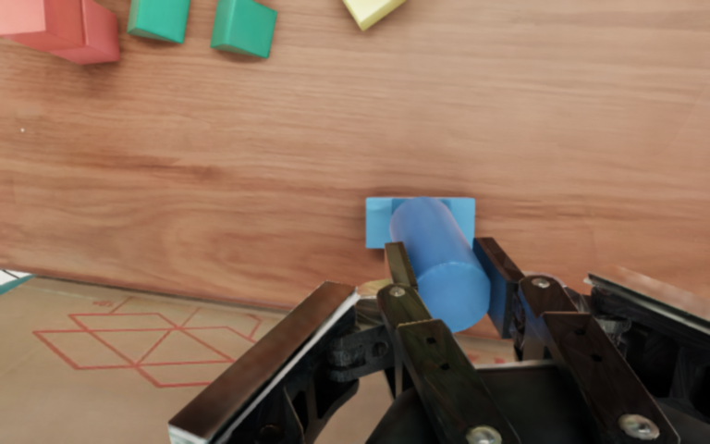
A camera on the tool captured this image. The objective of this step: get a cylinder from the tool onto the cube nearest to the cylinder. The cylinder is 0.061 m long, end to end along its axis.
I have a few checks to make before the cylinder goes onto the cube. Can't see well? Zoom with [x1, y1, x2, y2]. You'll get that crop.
[350, 150, 520, 320]
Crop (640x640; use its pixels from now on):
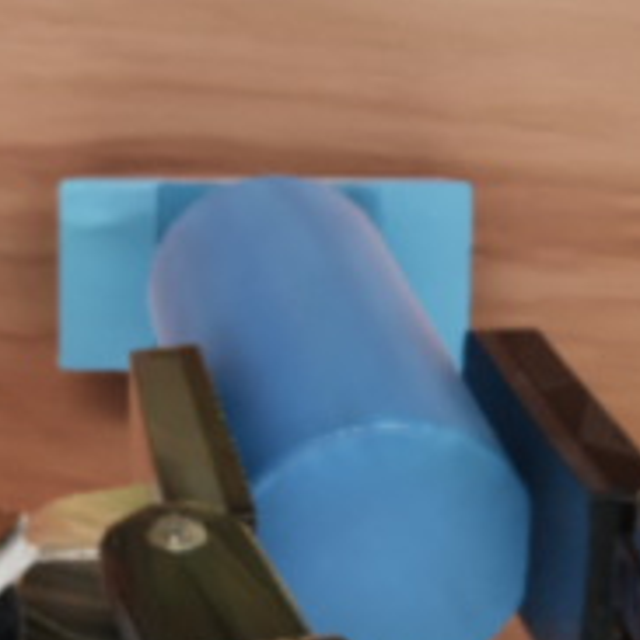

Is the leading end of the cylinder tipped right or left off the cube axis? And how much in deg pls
8 degrees left

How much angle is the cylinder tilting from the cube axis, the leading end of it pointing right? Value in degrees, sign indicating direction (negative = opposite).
-8

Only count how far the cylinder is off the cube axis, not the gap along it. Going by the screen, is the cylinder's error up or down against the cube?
The error is up on the screen.

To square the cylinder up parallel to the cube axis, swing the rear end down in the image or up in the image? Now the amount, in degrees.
20 degrees up

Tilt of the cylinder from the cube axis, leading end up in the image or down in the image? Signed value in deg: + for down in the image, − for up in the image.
-20
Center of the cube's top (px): x=266, y=299
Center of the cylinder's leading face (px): x=266, y=284
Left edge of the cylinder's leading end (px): x=146, y=290
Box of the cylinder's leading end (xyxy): [146, 173, 385, 387]
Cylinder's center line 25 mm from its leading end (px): x=303, y=378
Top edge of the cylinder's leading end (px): x=275, y=172
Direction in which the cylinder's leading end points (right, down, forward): [-0.03, -0.41, 0.91]

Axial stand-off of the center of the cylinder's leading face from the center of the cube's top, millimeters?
Can't tell exactly when looking along the axis: roughly 4 to 26 mm. A side view would help.
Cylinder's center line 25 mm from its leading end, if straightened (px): x=272, y=301
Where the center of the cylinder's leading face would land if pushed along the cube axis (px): x=264, y=279
